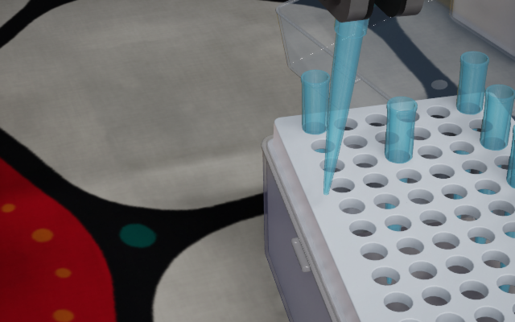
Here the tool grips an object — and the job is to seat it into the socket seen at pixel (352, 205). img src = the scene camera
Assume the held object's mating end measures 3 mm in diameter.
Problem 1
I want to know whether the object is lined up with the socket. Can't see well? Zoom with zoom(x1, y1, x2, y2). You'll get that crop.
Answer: zoom(260, 100, 430, 270)
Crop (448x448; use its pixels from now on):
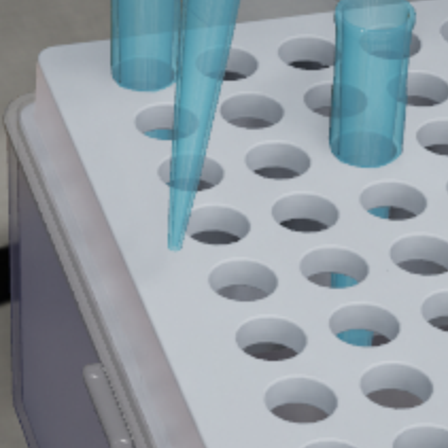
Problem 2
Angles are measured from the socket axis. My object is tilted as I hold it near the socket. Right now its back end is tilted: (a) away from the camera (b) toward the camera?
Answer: a
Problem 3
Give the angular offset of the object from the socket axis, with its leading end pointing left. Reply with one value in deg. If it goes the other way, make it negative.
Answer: 5
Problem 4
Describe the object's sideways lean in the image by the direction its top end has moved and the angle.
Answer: Right, 5°
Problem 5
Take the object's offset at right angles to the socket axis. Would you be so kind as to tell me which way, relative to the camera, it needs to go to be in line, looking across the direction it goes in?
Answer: Away from the camera
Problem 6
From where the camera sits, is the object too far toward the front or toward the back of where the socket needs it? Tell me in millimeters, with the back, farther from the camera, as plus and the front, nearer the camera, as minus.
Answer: -4.5 mm
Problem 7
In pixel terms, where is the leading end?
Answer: [174, 247]
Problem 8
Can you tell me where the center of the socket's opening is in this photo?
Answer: [242, 279]
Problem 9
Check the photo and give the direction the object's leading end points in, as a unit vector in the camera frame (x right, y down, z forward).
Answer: [-0.09, 0.83, 0.55]
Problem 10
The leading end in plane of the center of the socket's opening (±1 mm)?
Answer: no
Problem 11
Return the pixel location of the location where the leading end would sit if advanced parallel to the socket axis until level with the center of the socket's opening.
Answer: [172, 300]
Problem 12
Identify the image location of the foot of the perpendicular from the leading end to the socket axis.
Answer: [246, 226]
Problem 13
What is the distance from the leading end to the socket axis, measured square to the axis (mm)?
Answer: 8.9 mm
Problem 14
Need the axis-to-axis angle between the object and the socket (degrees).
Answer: 5 degrees
